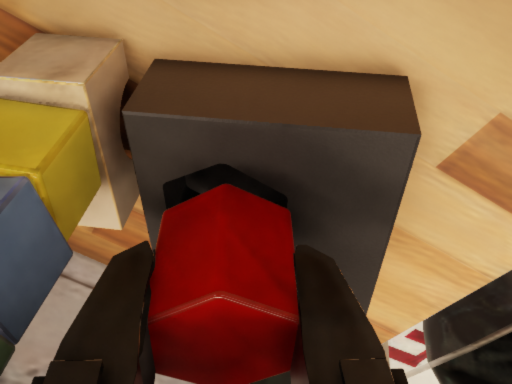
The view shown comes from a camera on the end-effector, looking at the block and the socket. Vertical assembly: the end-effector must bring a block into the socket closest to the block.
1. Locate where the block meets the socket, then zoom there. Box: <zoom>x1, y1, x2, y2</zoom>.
<zoom>80, 74, 390, 384</zoom>
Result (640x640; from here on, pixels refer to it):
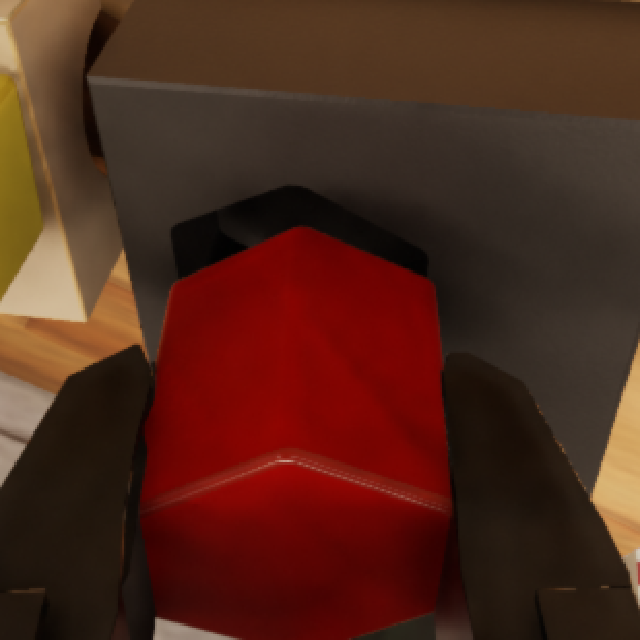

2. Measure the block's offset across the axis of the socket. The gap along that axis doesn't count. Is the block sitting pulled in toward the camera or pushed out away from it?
Pulled in toward the camera, 1.2 mm.

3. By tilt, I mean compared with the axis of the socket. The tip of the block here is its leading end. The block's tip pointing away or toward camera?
away

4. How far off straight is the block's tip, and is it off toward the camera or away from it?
5°, away from the camera

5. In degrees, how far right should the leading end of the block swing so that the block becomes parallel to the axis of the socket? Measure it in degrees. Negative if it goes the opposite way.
9

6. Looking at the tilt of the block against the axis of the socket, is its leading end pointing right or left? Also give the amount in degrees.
9 deg left

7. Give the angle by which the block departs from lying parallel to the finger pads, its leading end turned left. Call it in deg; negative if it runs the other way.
-1

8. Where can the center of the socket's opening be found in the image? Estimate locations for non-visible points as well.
[300, 292]

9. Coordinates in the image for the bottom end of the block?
[305, 333]

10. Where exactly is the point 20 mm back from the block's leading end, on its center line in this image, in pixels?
[305, 438]

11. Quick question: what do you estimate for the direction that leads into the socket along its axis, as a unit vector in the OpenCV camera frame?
[0.13, -0.67, 0.73]

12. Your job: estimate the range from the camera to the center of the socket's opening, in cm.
15.1 cm

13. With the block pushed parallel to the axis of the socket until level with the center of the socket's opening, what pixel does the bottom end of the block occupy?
[315, 290]

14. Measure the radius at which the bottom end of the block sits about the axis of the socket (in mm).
2.5
